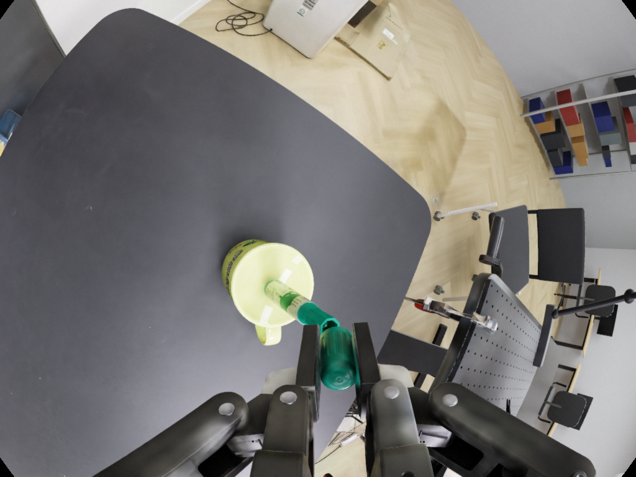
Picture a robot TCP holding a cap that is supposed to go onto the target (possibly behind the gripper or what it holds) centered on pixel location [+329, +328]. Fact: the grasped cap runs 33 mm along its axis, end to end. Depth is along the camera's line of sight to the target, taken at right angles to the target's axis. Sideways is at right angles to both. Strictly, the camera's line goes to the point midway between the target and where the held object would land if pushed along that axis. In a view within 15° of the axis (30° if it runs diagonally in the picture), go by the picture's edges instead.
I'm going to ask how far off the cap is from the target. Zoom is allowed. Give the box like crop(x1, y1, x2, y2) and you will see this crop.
crop(270, 280, 420, 430)
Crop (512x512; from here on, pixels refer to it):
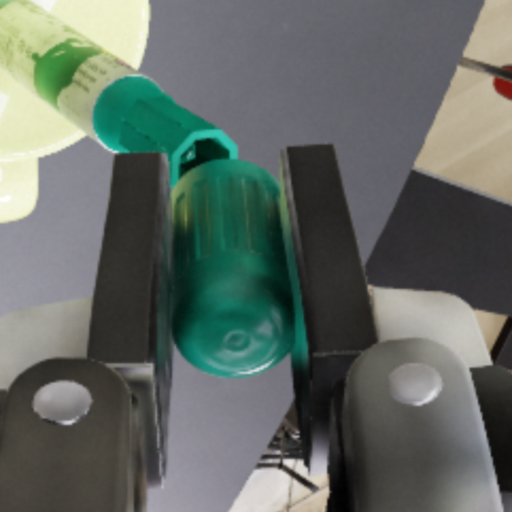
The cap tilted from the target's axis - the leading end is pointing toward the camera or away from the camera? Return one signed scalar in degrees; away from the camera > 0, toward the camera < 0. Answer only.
+19
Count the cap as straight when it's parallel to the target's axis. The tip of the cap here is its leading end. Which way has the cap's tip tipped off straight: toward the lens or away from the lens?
Away from the lens, by 19°.
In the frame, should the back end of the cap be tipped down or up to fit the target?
up
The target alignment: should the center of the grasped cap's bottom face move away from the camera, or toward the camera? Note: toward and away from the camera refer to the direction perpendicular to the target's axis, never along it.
Away
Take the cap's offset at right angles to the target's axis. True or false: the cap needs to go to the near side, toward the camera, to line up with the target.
False
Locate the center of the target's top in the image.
[204, 164]
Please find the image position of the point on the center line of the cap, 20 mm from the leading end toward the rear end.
[233, 280]
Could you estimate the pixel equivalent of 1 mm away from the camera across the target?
5.0
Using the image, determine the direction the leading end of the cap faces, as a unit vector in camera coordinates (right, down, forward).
[0.03, -0.08, 1.00]
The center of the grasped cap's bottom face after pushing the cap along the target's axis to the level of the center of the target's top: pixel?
[171, 170]
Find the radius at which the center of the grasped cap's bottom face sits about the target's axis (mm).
6.0
